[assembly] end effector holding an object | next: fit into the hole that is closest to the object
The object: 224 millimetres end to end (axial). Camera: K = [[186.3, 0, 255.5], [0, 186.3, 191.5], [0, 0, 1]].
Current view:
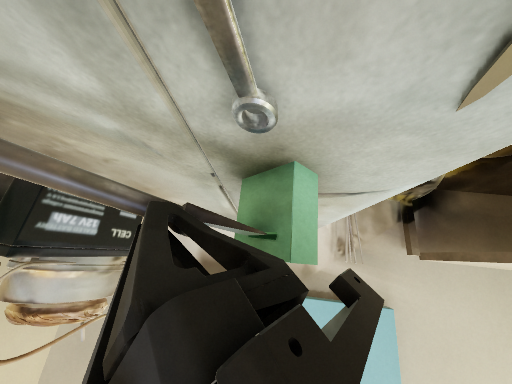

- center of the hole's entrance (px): (261,235)
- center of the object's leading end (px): (255,234)
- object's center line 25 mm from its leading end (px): (227,225)
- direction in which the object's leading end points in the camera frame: [0.82, 0.37, 0.45]
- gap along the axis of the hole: 3.2 mm
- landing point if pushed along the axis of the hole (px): (258,235)

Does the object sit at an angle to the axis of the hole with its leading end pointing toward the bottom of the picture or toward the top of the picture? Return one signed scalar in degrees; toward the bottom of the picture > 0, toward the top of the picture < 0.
+6

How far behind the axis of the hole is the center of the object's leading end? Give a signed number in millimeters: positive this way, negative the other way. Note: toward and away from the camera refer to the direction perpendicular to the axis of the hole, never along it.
+3.9

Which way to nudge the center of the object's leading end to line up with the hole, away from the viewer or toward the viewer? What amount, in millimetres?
3.9 mm toward

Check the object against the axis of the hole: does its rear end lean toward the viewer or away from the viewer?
away
